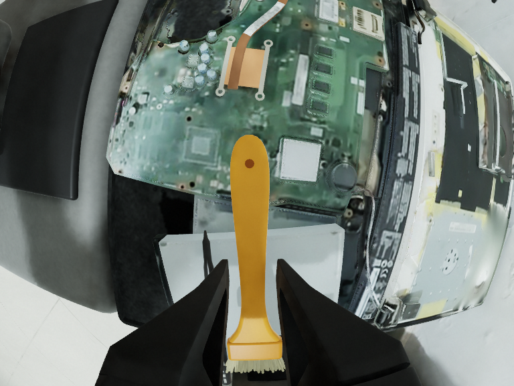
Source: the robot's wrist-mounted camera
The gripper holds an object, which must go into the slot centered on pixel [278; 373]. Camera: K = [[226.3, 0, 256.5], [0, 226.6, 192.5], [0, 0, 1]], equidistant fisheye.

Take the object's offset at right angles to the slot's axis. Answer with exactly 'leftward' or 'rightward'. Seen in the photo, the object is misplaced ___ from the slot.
leftward
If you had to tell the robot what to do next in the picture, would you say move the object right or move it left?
I'd say move it right.
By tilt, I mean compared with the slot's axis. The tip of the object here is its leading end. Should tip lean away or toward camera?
away
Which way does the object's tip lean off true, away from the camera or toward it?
Toward
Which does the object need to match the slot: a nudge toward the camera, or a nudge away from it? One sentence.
It needs a nudge toward the camera.
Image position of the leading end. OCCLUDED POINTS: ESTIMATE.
[255, 369]
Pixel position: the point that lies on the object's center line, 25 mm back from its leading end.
[254, 340]
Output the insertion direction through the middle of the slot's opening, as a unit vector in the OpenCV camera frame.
[0.05, 0.99, 0.12]
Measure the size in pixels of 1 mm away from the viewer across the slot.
1.2
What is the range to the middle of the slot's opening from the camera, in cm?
15.7 cm
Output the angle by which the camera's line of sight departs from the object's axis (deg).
45
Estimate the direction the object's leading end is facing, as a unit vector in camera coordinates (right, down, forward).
[0.02, 1.00, 0.00]
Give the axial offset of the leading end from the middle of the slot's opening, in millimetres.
4
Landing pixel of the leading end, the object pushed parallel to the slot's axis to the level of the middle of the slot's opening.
[256, 373]
